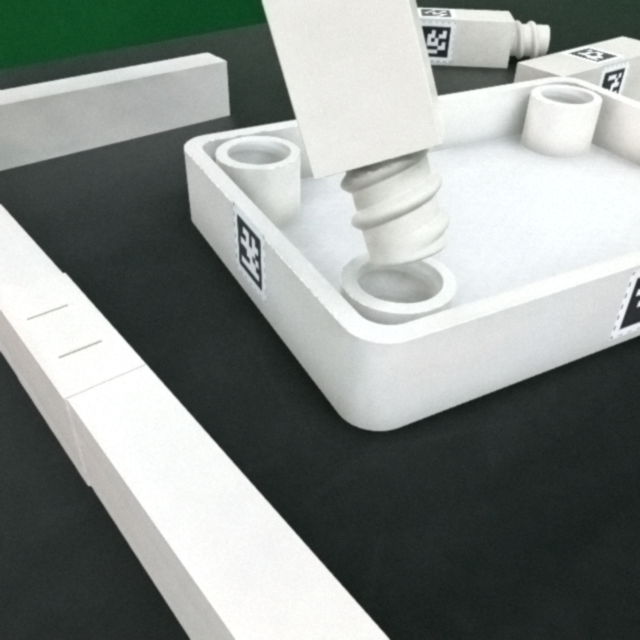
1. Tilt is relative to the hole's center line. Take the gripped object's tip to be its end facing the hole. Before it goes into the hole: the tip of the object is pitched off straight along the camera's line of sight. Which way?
Toward the lens
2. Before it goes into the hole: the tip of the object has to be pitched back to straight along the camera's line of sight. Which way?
Away from the lens
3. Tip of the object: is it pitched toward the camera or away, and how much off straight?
Toward, 17°
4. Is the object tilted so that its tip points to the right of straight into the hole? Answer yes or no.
yes
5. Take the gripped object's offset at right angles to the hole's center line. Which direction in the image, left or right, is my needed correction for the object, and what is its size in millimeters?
Left, 2 mm
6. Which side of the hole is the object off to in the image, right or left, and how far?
Right, 2 mm
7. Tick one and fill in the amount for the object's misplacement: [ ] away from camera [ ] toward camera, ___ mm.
Toward camera, 12 mm
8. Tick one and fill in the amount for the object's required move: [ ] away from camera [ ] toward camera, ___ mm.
Away from camera, 12 mm
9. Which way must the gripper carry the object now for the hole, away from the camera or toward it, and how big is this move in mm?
Away from the camera, 12 mm.
